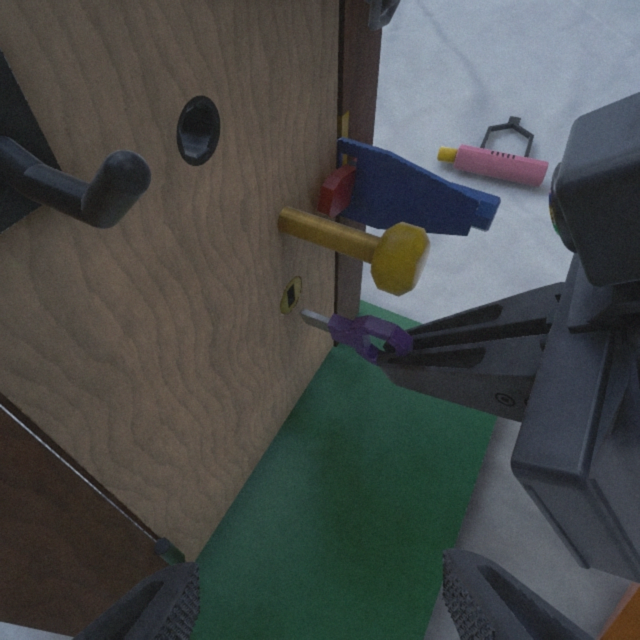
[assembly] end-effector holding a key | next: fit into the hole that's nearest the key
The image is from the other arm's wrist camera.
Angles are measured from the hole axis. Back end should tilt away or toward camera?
away

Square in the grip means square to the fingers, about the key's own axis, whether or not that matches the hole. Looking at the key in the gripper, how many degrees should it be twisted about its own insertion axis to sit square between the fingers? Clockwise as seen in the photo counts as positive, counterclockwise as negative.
11°

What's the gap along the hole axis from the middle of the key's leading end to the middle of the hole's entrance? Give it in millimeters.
10.7 mm

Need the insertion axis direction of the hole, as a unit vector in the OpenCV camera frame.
[-0.88, -0.38, 0.30]

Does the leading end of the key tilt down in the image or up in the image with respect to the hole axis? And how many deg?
down, 3 degrees

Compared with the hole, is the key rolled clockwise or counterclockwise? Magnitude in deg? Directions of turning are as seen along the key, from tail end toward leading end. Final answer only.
counterclockwise, 15 degrees

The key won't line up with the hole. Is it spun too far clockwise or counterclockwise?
It's spun 15° too far counterclockwise.

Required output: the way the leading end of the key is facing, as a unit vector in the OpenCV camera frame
[-0.88, -0.33, 0.35]

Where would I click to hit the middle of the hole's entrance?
[291, 295]

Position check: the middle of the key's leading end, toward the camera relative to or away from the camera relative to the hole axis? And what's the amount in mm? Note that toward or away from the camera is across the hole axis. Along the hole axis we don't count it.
toward, 7.1 mm

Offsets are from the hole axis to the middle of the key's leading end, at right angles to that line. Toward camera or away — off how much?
7.1 mm toward the camera.

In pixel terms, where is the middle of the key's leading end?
[301, 314]

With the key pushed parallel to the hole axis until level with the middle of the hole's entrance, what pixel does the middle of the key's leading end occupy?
[280, 305]
